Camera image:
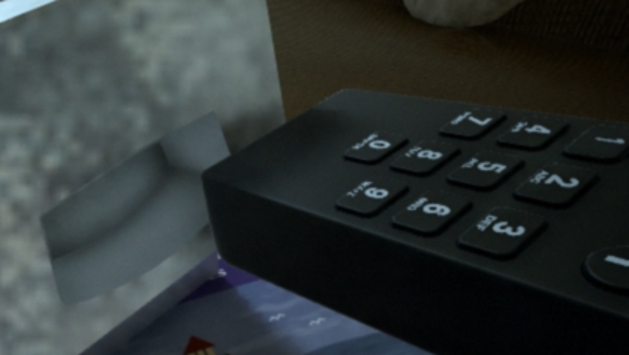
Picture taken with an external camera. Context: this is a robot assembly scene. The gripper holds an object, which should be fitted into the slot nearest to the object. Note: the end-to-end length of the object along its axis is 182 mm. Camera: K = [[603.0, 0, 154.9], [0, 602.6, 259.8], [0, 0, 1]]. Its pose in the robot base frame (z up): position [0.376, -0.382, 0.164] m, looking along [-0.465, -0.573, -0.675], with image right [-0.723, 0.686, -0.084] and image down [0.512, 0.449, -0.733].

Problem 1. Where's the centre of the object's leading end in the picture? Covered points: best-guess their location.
(279, 174)
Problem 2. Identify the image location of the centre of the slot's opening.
(150, 209)
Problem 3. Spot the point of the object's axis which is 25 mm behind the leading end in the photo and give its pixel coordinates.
(382, 203)
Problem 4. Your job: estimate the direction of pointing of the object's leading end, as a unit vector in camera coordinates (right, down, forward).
[-0.58, -0.31, 0.75]
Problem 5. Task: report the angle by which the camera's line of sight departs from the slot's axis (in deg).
41
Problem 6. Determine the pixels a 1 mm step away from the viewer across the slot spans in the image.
3.8
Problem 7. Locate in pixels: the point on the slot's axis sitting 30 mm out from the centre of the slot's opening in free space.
(270, 244)
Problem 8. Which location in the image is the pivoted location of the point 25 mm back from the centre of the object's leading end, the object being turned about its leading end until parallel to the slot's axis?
(389, 195)
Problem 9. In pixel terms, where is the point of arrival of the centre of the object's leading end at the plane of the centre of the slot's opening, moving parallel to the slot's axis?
(248, 169)
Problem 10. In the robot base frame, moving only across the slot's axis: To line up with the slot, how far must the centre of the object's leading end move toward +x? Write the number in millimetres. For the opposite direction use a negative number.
28.0
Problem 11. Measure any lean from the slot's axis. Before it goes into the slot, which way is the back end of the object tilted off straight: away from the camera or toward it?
The back end is tilted 3° toward the camera.
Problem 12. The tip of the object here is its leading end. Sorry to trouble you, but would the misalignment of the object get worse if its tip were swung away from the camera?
Yes
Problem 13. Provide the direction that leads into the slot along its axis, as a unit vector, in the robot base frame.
[0.00, -0.97, -0.25]
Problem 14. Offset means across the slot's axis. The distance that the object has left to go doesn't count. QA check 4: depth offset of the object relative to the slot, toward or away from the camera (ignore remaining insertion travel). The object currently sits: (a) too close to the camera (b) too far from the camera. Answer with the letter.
b
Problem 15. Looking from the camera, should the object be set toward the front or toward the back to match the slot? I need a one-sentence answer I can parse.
It should be set toward the front.
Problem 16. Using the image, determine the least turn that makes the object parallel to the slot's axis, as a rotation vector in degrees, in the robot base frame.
[1, -1, 5]
